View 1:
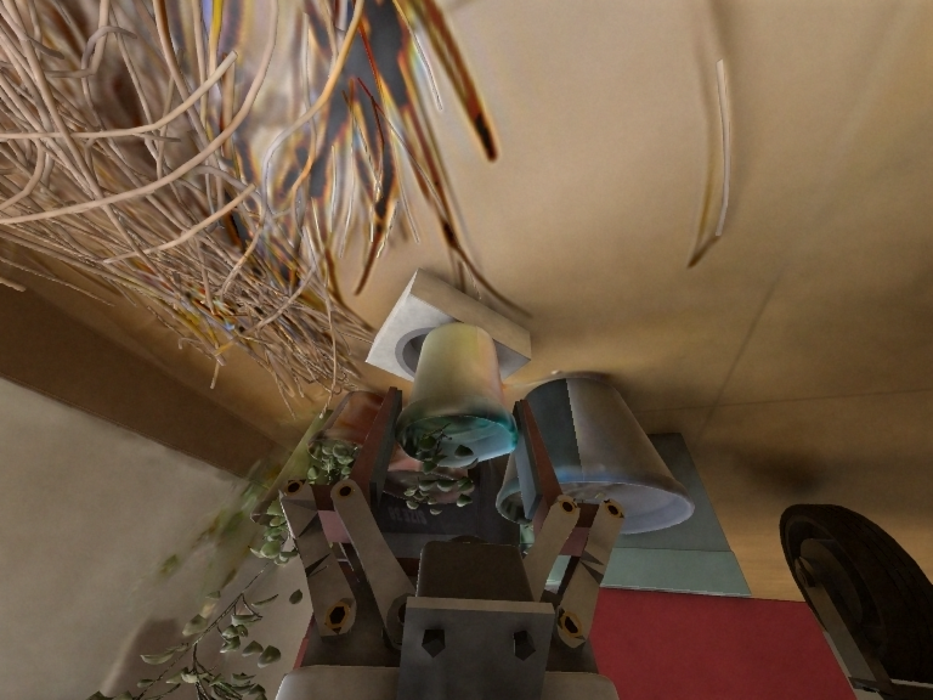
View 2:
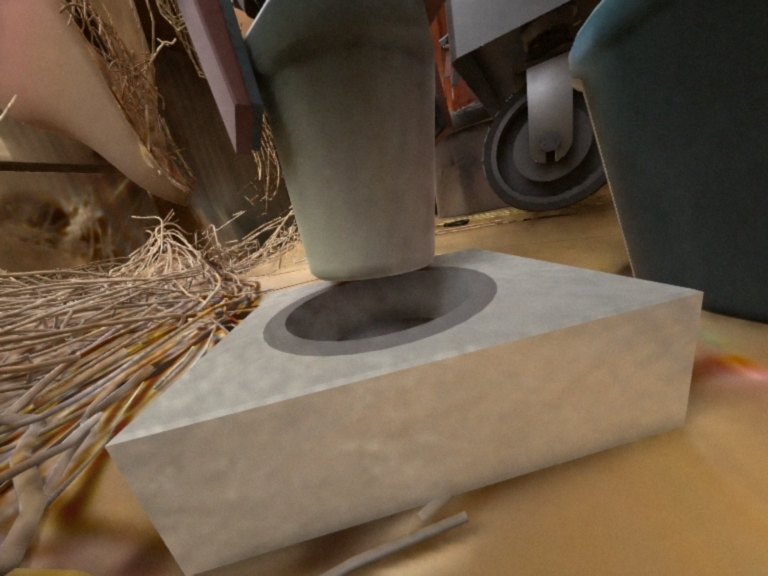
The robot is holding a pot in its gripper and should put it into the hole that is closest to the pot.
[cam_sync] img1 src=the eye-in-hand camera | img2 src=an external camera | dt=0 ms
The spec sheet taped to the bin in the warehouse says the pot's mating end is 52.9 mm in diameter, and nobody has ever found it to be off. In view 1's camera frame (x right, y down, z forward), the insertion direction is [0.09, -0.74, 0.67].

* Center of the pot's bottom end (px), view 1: (458, 346)
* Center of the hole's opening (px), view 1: (439, 360)
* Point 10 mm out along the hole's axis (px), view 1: (437, 370)
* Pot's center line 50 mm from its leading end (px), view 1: (457, 408)
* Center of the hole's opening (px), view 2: (378, 295)
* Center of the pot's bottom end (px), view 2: (373, 268)
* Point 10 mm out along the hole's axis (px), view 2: (371, 265)
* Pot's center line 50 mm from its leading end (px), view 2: (355, 135)
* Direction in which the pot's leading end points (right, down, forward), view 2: [0.13, 0.97, 0.22]
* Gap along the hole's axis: 3.9 mm
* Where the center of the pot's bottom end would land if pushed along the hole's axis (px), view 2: (375, 277)
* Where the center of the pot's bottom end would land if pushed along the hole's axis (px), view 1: (459, 342)
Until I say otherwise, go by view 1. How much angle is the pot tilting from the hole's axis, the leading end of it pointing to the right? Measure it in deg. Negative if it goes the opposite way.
-5
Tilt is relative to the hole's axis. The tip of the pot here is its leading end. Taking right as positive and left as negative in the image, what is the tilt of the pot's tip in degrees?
-5°
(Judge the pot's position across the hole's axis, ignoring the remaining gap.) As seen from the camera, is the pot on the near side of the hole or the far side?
near
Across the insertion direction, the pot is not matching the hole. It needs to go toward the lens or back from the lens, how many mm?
Back from the lens, 23.4 mm.
